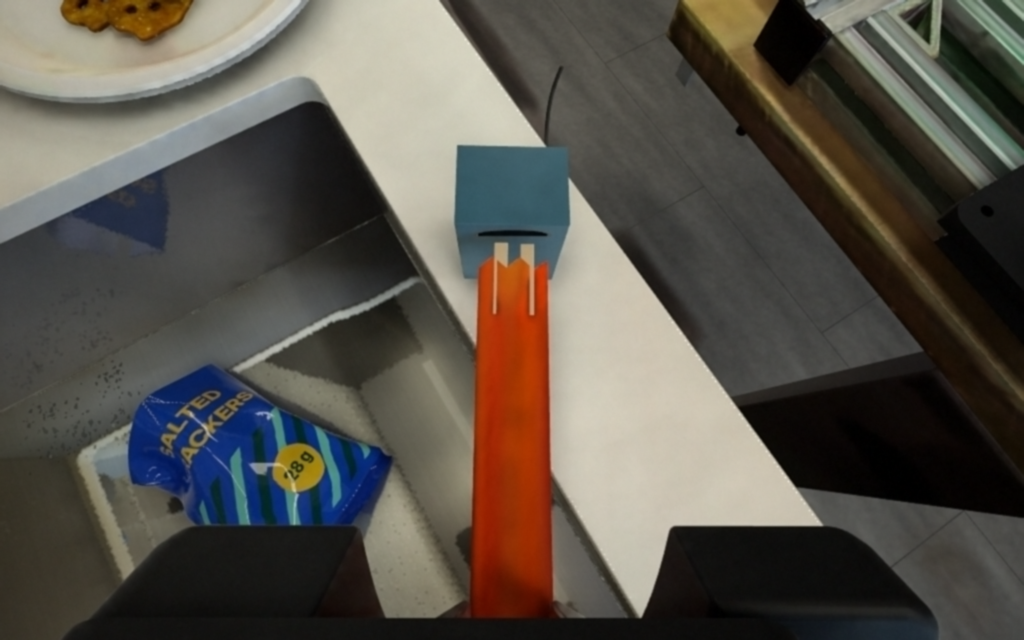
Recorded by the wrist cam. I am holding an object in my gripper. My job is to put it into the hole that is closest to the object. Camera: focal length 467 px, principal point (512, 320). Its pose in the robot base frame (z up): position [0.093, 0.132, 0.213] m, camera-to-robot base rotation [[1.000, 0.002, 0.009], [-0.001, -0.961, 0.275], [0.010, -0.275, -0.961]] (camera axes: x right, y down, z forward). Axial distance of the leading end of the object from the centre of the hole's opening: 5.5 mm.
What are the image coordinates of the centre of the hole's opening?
(512, 233)

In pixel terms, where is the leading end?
(514, 244)

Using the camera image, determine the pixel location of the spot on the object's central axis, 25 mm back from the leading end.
(513, 307)

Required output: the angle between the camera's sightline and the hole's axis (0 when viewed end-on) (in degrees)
64

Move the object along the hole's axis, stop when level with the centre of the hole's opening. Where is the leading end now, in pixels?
(514, 231)

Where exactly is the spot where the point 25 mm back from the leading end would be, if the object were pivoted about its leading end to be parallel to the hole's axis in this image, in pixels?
(514, 307)

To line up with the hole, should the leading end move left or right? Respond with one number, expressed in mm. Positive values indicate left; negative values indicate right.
+0.6

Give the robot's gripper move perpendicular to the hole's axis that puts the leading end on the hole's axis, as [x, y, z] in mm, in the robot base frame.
[-0.6, 0.0, -1.5]

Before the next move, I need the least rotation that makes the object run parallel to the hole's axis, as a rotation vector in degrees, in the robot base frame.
[0, 0, 1]

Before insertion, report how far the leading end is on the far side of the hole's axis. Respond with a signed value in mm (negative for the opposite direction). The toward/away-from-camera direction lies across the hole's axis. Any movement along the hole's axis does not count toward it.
-1.5

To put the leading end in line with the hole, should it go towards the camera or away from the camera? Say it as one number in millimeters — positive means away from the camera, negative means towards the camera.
+1.5

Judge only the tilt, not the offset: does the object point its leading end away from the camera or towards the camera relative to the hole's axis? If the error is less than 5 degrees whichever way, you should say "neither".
neither

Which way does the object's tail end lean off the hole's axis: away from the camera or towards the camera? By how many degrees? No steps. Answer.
0 degrees

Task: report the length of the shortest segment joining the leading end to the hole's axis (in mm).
1.6
